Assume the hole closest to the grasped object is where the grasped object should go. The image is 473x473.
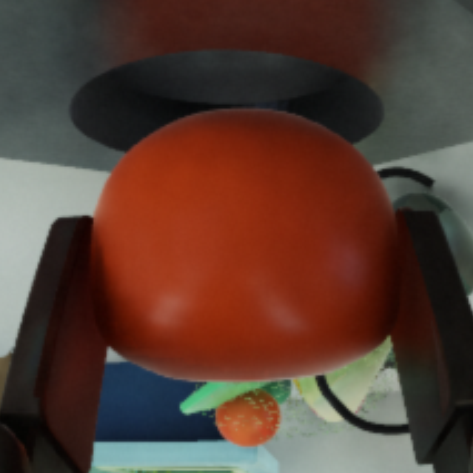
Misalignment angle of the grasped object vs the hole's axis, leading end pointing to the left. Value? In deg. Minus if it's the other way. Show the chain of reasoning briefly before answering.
Leading end at (242, 136)
30 mm back along its center line: (244, 295)
If it were straight, that would be at (243, 295)
The difference has a component of 1.3 px to the right
At about 5.51 px/mm, that's 1.3 / 5.51 = 0.2 mm
Its tail end leans asin(0.2 / 30) = 0° that way
Answer: 0

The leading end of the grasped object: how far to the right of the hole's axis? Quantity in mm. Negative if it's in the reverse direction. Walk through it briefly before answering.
Leading end at (242, 136), hole at (226, 122)
Gap along the axis ≈ 0.7 mm
Pushed straight in, it lands at (242, 132)
Its miss has a component of 16.0 px to the right
Scale that way ≈ 5.41 px/mm
Offset = 16.0 / 5.41 = 3.0 mm
Answer: 3.0

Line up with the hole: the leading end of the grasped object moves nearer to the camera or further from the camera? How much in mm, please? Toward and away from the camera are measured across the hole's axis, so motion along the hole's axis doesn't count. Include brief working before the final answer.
Leading end at (242, 136), hole at (226, 122)
Gap along the axis ≈ 0.7 mm
Pushed straight in, it lands at (242, 132)
Its miss has a component of 10.3 px further from the camera
Scale that way ≈ 1.82 px/mm
Offset = 10.3 / 1.82 = 5.7 mm
Answer: nearer, 5.7 mm

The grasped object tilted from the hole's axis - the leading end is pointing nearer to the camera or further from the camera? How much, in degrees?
nearer, 1 deg
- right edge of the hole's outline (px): (379, 126)
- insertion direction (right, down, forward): [-0.02, -1.00, 0.08]
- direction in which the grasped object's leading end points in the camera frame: [-0.03, -1.00, 0.07]
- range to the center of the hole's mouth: 9.8 cm
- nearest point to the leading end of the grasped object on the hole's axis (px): (226, 125)
